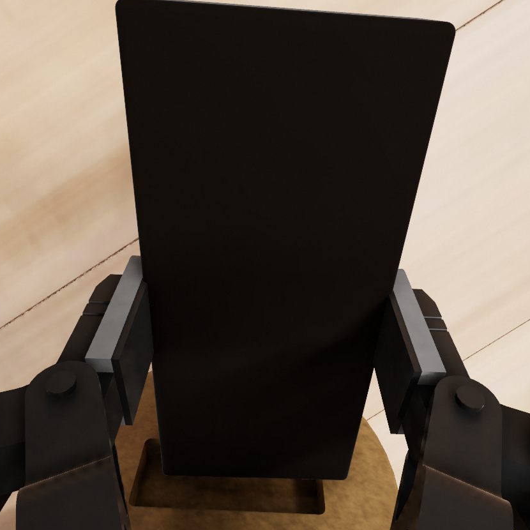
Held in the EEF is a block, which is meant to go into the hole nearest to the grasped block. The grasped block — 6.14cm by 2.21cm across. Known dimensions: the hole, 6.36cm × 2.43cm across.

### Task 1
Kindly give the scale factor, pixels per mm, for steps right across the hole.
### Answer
2.9
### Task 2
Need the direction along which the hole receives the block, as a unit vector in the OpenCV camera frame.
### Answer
[-0.10, 0.86, 0.51]
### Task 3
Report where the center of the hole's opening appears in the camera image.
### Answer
(230, 474)
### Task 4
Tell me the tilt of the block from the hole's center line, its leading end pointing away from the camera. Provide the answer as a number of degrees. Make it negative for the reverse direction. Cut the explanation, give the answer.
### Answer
-1
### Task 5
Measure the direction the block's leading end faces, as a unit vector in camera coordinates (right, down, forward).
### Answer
[-0.07, 0.86, 0.50]
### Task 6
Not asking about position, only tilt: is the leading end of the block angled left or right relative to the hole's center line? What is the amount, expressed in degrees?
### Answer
Right, 2 degrees
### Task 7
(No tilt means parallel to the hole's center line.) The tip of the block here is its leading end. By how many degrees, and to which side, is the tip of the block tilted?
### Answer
2° to the right
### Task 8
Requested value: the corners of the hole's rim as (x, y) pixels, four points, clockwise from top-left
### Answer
(146, 438), (319, 447), (326, 514), (127, 505)
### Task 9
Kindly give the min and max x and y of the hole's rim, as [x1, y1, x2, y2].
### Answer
[127, 438, 326, 514]
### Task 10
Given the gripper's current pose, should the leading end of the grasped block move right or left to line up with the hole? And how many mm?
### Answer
Left, 8.0 mm
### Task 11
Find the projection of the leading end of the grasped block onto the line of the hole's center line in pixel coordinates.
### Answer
(231, 465)
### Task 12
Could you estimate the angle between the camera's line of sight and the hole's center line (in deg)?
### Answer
32 degrees
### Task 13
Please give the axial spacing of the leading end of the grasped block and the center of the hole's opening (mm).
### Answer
4.8 mm
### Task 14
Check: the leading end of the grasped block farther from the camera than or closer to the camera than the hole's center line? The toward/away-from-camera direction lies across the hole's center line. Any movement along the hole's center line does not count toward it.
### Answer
Farther
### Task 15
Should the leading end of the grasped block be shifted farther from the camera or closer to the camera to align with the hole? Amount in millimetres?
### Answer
Closer, 6.5 mm
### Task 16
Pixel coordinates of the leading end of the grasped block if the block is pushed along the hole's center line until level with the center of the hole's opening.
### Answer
(255, 458)
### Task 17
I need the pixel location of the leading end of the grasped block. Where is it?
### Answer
(256, 450)
